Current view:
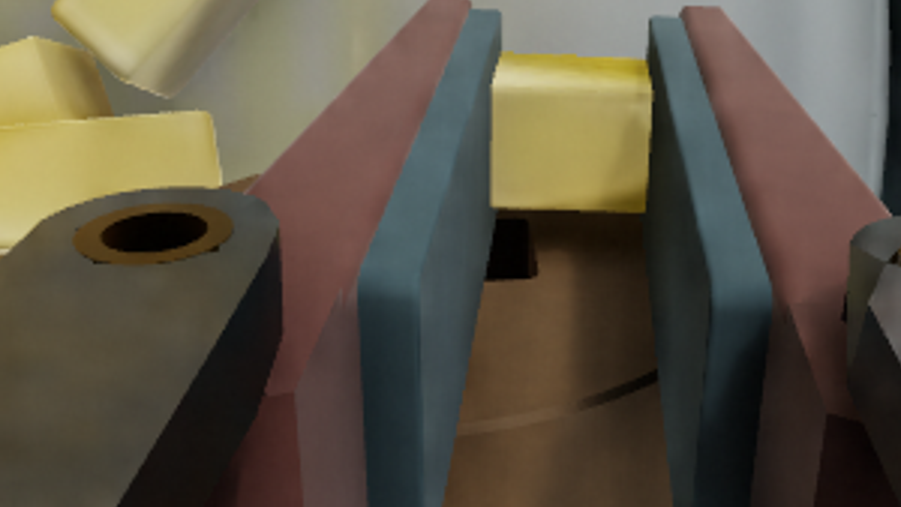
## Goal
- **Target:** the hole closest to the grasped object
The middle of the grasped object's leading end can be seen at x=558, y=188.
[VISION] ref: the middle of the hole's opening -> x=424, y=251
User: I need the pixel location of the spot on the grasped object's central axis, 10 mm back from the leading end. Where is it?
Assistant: x=566, y=89

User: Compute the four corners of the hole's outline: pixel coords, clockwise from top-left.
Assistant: x=319, y=227, x=528, y=217, x=540, y=278, x=304, y=291

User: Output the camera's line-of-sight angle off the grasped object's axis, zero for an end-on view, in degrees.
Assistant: 70°

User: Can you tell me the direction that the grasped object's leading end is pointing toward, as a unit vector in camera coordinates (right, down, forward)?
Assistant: [-0.08, 0.93, 0.37]

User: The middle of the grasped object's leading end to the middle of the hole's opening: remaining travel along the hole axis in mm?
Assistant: 5.2 mm

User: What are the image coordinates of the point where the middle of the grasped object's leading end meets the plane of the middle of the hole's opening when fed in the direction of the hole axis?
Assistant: x=559, y=237

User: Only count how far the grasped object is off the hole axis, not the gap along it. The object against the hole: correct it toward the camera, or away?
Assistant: toward the camera

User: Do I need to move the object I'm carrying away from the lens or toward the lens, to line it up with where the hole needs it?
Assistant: I need to move it toward the lens.

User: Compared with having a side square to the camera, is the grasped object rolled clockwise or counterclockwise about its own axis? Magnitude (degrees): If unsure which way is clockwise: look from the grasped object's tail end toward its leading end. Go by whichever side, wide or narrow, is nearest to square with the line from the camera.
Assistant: counterclockwise, 7°

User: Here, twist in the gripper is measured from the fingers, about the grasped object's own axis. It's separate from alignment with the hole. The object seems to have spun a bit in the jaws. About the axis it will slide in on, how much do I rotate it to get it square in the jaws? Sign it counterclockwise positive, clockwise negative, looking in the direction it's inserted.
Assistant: -7°

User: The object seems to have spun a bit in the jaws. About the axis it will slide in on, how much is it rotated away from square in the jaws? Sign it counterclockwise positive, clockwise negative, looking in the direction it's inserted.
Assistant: 7°

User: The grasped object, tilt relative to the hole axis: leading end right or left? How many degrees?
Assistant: left, 5°

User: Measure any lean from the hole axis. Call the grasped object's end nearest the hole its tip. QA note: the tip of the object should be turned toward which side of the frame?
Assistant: Right
